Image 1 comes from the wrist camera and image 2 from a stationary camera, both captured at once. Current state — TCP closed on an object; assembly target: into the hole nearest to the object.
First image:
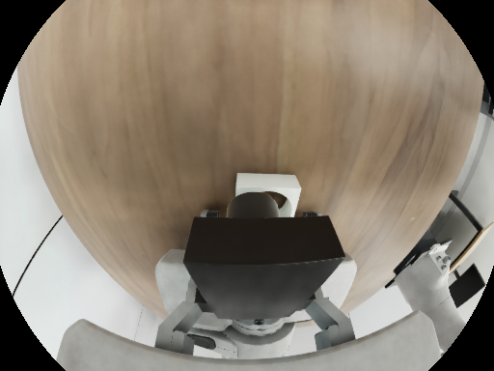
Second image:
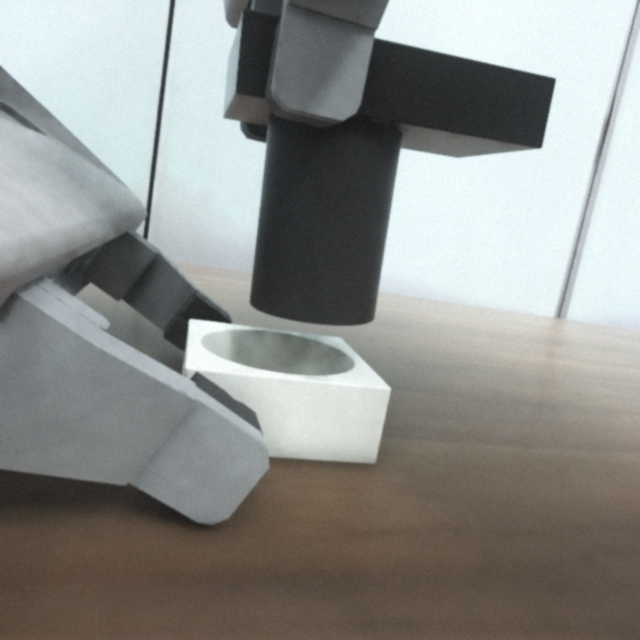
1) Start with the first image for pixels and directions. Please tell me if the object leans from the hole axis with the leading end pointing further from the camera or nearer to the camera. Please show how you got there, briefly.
Leading end at (252, 211)
50 mm back along its center line: (255, 278)
If it were straight, that would be at (255, 276)
The difference has a component of 2.0 px further from the camera
At about 0.84 px/mm, that's 2.0 / 0.84 = 2.4 mm
Its rear end leans asin(2.4 / 50) = 3° that way, so its leading end points nearer to the camera
Answer: Nearer
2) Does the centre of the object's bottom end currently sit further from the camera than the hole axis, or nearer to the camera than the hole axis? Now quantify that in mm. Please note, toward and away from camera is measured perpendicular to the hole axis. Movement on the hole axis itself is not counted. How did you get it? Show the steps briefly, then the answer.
The first image: leading end at (252, 211), hole at (266, 212)
The second image: leading end at (312, 310), hole at (278, 349)
Let g be the gap along the axis, d the offset away from the first image's camera, and s the offset to the right in the first image
s ≈ -10.0 mm
In the first image it looks -2.2 mm out along the axis: 0.68 g + 0.73 d + 0.04 s = -2.2
In the second image it looks 12.6 mm out along the axis: 0.97 g - 0.08 d - 0.24 s = 12.6
Solving: g = 9.6 mm, d = -11.4 mm
Answer: Nearer, 11.4 mm
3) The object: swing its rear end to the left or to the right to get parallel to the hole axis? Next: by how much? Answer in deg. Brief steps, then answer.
Leading end at (252, 211)
50 mm back along its center line: (255, 278)
If it were straight, that would be at (255, 276)
The difference has a component of 0.1 px to the right
At about 1.94 px/mm, that's 0.1 / 1.94 = 0.1 mm
Its rear end leans asin(0.1 / 50) = 0° that way
Answer: 0°
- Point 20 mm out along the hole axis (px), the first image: (268, 231)
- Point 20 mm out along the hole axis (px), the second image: (291, 275)
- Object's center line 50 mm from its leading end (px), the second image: (335, 129)
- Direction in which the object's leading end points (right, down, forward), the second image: [-0.13, 0.97, 0.20]
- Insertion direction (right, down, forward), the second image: [-0.17, 0.97, 0.19]
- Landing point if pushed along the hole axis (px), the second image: (306, 342)
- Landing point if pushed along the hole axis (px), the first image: (252, 202)
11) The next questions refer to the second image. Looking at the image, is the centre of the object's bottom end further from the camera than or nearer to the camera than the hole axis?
Further
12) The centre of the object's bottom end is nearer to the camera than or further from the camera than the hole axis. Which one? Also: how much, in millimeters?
Further, 13.4 mm
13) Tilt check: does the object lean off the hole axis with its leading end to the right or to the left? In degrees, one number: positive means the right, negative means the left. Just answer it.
3
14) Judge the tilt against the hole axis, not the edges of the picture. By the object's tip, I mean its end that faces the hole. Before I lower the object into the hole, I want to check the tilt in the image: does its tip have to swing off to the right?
No
